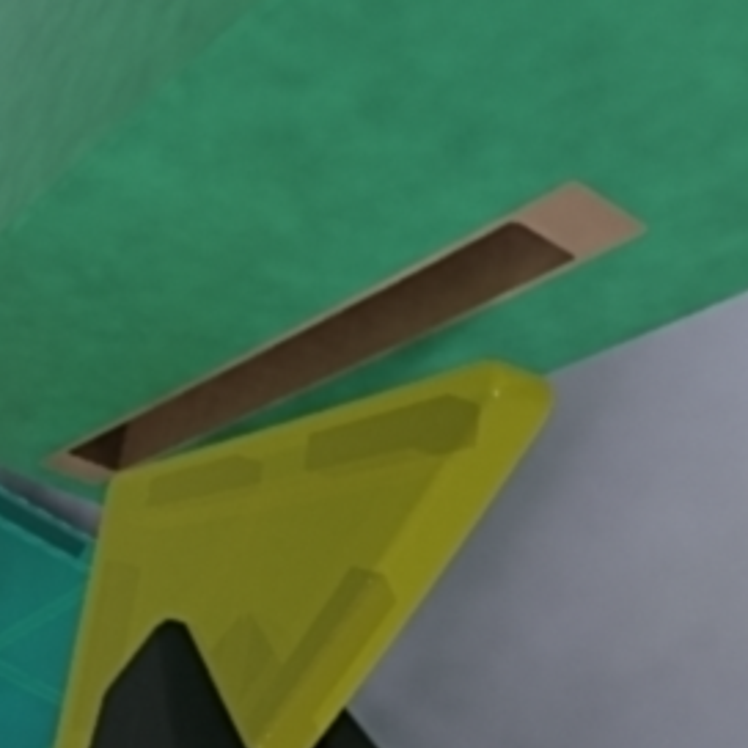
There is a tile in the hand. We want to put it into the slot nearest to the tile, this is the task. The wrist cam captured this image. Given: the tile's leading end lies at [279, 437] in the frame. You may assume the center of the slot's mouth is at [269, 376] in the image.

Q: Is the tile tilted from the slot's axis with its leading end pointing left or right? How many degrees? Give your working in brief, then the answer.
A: Leading end at [279, 437]
20 mm back along its center line: [242, 651]
If it were straight, that would be at [246, 646]
The difference has a component of 2.8 px left
At about 11.34 px/mm, that's 2.8 / 11.34 = 0.2 mm
Its back end leans asin(0.2 / 20) = 1° that way, so its leading end points right
=> 1° right

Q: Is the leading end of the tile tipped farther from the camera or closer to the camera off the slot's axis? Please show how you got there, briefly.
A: If it were straight, the tile would be seen about 67° from end-on
It's seen about 76° from end-on
Its back end leans 76 - 67 = 9° farther from the camera, so its leading end points closer to the camera
=> closer

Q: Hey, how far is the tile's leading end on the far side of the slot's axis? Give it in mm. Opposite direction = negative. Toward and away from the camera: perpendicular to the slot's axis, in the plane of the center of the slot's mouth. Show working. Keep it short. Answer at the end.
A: Leading end at [279, 437], slot at [269, 376]
Gap along the axis ≈ 7.1 mm
Pushed straight in, it lands at [290, 369]
Its miss has a component of 10.3 px closer to the camera
Scale that way ≈ 4.58 px/mm
Offset = 10.3 / 4.58 = 2.2 mm
=> -2.2

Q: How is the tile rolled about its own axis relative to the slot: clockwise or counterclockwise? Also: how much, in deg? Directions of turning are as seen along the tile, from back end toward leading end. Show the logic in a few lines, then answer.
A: Across its leading end, its midline runs from [254, 430] to [305, 445]
Matched to the slot, that would run from [255, 429] to [303, 445]
So it's rolled about 5° counterclockwise
=> 5° counterclockwise
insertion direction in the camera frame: [0.19, -0.87, 0.45]
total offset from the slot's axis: 2.9 mm
